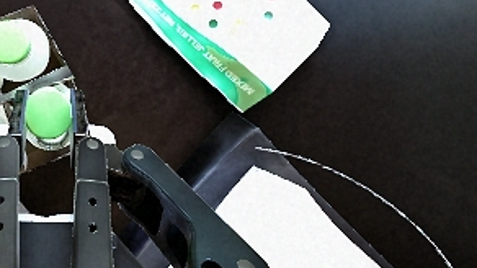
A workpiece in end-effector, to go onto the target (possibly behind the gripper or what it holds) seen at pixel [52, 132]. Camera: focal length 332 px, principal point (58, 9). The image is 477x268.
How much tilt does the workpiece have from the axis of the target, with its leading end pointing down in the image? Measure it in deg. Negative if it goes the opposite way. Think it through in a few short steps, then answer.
Leading end at (48, 110)
10 mm back along its center line: (48, 112)
If it were straight, that would be at (48, 112)
The difference has a component of 0.3 px up in the image
At about 1.97 px/mm, that's 0.3 / 1.97 = 0.2 mm
Its tail end leans asin(0.2 / 10) = 1° that way, so its leading end points down in the image
=> 1
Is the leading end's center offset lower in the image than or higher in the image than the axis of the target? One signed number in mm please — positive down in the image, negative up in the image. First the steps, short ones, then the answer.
Leading end at (48, 110), target at (52, 132)
Gap along the axis ≈ 3.8 mm
Pushed straight on, it lands at (48, 109)
Its miss has a component of 22.8 px up in the image
Scale that way ≈ 1.85 px/mm
Offset = 22.8 / 1.85 = 12.3 mm
=> -12.3
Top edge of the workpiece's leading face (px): (48, 86)
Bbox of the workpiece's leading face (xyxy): [25, 86, 71, 134]
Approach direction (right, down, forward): [-0.03, 0.18, 0.98]
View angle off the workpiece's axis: 5°
